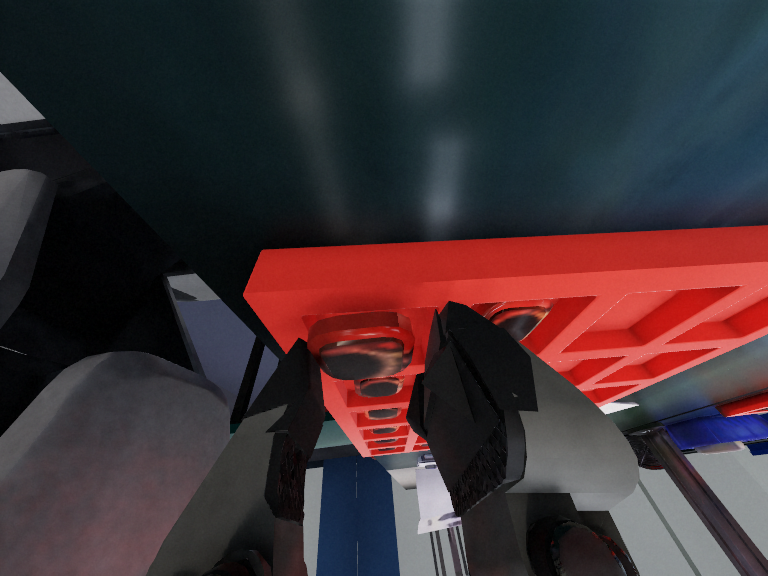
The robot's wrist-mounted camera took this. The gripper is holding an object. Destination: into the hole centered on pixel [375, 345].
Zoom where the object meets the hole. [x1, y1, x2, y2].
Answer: [100, 40, 500, 440]
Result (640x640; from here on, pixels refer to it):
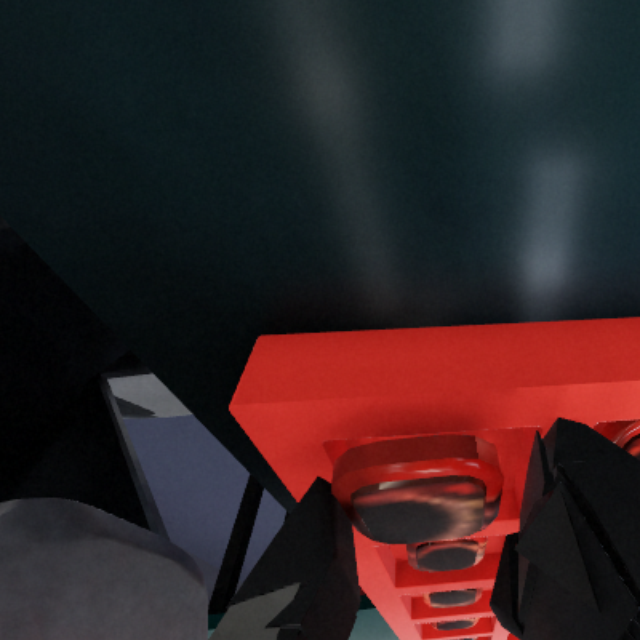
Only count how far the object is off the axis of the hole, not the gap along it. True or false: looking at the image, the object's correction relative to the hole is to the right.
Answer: True
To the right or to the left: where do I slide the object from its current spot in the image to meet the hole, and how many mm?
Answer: To the right, 4.3 mm
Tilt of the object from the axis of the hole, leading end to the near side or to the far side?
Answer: Near side
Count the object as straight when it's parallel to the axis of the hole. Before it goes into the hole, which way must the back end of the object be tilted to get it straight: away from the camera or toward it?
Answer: The back end must be tilted 4° toward the camera.
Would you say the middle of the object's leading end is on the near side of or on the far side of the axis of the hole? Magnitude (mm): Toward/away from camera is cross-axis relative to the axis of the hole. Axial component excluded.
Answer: Near side, 22.5 mm
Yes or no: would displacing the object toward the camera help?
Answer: No
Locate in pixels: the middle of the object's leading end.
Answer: [422, 475]
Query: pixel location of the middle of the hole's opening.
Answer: [440, 488]
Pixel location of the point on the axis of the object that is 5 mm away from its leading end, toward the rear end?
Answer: [423, 497]
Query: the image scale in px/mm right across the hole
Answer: 3.5
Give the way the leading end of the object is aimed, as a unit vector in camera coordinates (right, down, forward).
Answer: [-0.10, -0.79, 0.61]
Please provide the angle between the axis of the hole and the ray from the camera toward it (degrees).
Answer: 62 degrees
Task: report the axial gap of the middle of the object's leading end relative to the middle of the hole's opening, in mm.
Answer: 8.6 mm
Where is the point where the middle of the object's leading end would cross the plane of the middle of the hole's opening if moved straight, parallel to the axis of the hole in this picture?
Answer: [421, 443]
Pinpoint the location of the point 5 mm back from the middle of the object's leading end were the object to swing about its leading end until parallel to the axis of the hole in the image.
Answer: [423, 496]
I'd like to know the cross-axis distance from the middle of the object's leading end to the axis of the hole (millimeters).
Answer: 22.9 mm
